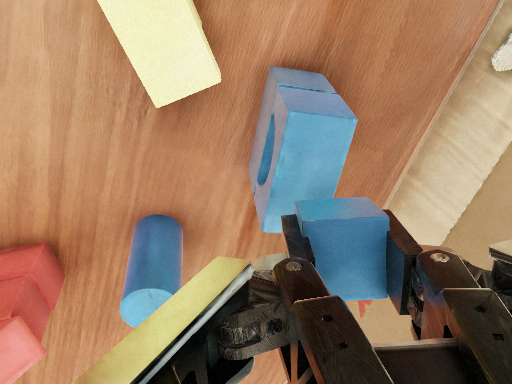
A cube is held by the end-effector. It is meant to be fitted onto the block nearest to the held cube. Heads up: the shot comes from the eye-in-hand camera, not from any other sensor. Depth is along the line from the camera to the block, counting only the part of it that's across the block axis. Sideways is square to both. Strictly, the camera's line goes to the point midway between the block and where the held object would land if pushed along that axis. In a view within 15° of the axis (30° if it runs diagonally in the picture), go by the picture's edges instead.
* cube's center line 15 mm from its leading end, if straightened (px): [341, 259]
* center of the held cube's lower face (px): [330, 234]
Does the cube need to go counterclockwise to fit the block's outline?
No
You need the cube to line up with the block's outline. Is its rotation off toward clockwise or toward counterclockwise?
It's off toward counterclockwise.
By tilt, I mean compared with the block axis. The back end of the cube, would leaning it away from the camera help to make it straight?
Yes
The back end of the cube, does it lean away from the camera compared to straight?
No
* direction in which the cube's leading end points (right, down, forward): [-0.02, -0.22, 0.98]
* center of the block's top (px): [306, 179]
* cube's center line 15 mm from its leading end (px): [338, 247]
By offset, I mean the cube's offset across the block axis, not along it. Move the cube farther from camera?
No
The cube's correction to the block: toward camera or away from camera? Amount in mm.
Toward camera, 11.2 mm.
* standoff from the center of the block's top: 25.7 mm
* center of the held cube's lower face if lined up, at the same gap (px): [321, 214]
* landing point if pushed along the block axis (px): [315, 198]
